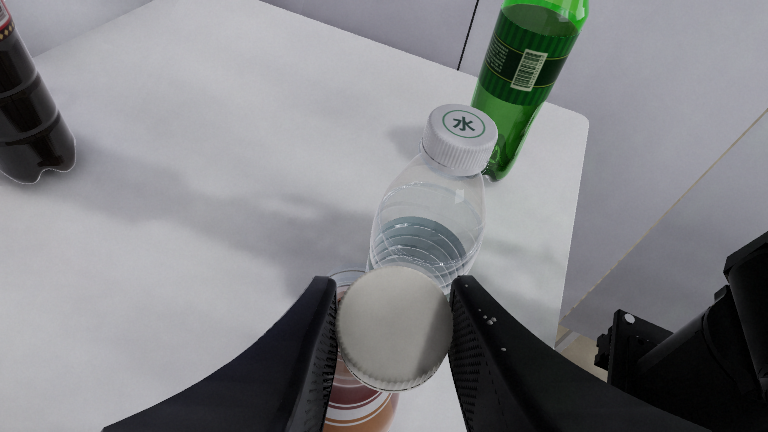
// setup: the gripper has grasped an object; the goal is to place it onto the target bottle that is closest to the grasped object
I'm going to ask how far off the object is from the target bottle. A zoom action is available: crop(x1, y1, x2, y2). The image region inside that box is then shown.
crop(290, 182, 540, 432)
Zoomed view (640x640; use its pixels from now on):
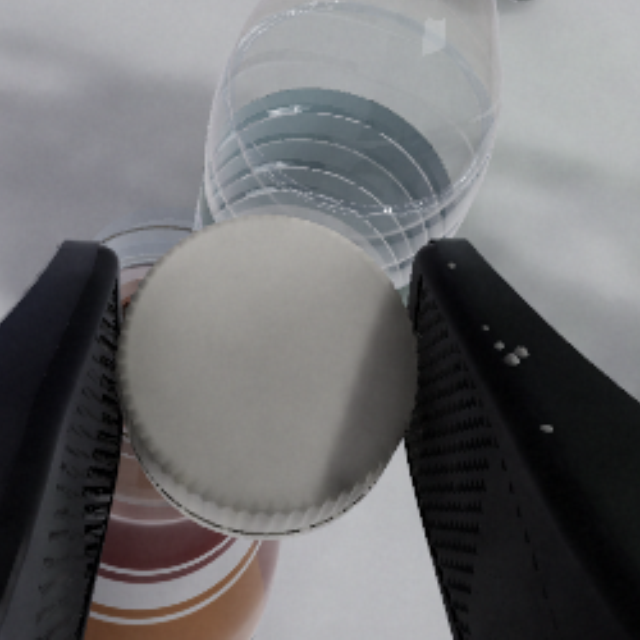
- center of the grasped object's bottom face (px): (262, 391)
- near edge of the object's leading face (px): (232, 536)

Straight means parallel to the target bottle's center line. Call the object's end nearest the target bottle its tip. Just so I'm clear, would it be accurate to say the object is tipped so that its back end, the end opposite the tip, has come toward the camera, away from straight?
Yes

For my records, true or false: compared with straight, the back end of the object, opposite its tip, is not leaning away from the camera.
True
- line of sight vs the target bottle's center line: 30°

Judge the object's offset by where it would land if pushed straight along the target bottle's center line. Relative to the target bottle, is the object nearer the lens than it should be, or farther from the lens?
Nearer

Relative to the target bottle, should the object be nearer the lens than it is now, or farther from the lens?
Farther
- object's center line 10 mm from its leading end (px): (265, 366)
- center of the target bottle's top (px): (173, 288)
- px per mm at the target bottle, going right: 7.8
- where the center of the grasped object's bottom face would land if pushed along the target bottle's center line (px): (253, 418)
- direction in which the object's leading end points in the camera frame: [-0.01, 0.50, 0.87]
